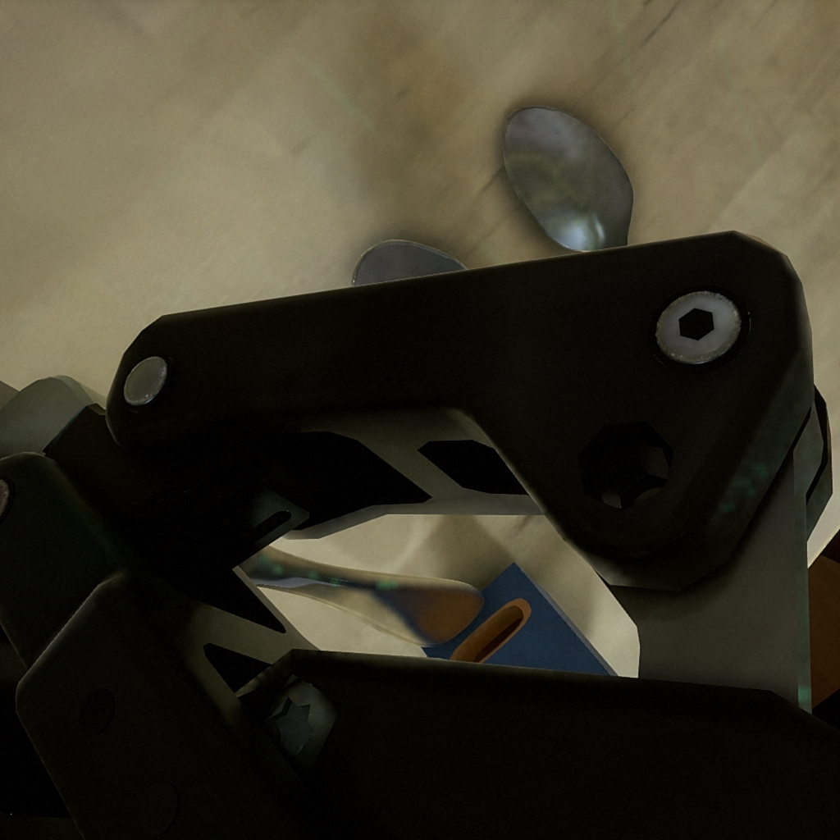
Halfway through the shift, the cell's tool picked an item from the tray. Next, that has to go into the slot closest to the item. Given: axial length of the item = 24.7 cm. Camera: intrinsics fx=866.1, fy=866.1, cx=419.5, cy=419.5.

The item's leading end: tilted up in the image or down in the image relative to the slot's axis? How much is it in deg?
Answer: up, 8.0 degrees

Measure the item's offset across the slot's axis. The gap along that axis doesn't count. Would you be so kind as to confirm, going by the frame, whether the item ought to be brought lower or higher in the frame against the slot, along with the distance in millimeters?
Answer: Lower, 5 mm

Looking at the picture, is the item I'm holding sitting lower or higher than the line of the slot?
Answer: higher
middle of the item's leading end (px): (464, 620)
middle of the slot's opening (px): (489, 637)
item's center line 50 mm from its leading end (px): (390, 602)
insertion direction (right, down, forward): [0.40, 0.42, 0.81]
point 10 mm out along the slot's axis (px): (478, 629)
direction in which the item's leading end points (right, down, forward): [0.42, 0.29, 0.86]
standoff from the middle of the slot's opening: 3 mm
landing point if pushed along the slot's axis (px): (468, 622)
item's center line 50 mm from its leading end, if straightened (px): (395, 574)
